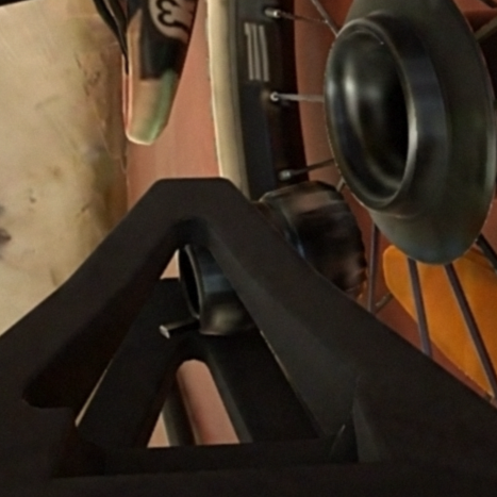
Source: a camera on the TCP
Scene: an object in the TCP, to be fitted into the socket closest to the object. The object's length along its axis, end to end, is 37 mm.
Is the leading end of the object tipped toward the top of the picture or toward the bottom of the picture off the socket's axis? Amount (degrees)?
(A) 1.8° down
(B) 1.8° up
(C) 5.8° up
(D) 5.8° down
C
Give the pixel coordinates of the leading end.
[340, 238]
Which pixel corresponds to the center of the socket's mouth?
[361, 114]
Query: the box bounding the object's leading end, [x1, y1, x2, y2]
[313, 179, 371, 301]
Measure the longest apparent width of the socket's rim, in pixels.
175 px
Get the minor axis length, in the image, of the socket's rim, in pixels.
78 px
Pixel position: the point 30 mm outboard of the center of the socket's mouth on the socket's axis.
[218, 129]
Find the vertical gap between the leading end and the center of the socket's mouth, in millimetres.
6.5 mm
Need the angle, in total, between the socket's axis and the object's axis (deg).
5.9°
